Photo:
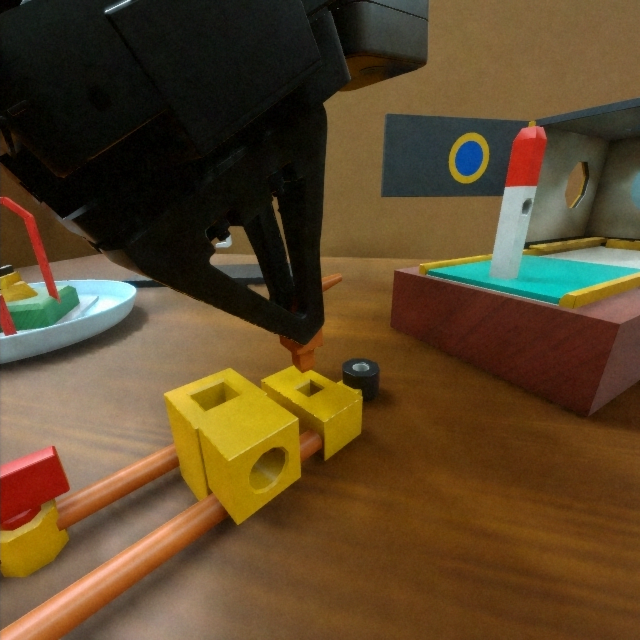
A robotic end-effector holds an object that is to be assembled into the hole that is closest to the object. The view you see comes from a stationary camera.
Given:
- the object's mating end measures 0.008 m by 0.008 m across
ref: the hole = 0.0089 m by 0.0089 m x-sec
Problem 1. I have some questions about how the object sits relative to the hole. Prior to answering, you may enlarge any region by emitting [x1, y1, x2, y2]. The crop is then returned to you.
[260, 310, 360, 410]
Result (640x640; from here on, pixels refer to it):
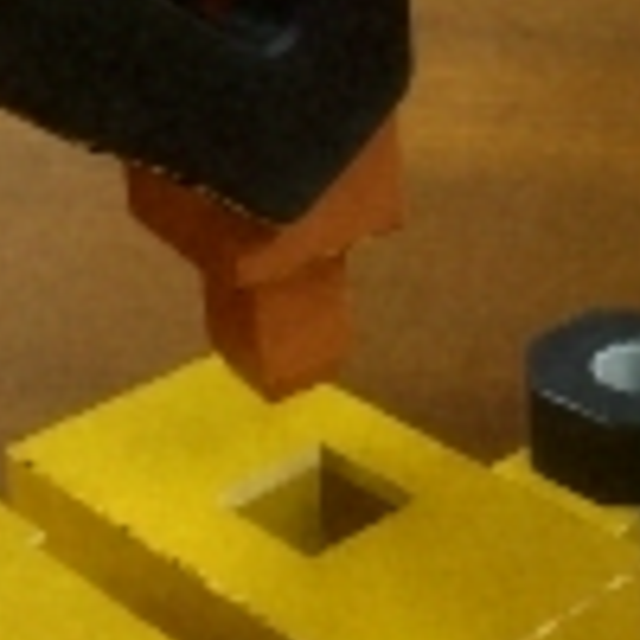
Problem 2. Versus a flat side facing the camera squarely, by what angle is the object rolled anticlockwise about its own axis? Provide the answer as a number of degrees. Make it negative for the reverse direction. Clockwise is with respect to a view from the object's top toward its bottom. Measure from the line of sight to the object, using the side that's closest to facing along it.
28.4
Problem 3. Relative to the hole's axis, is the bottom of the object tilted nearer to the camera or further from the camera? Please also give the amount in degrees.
further, 3.8 degrees
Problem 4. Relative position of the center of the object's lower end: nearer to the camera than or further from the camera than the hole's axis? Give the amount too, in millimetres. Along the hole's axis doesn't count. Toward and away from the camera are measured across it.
further, 6.9 mm
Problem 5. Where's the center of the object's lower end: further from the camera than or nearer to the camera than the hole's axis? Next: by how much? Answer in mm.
further, 6.9 mm
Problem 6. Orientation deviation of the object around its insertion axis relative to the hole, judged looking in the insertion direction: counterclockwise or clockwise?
clockwise
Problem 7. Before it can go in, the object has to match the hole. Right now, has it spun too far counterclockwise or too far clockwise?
clockwise
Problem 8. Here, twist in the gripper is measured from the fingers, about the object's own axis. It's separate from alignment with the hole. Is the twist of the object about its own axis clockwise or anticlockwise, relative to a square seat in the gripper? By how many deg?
clockwise, 7.8 degrees
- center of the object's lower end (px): (284, 377)
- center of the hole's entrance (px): (315, 498)
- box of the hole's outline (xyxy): [221, 448, 409, 552]
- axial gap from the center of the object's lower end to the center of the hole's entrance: 6.1 mm
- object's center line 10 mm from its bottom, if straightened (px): (280, 256)
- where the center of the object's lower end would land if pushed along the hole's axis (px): (287, 448)
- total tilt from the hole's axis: 5.3 degrees
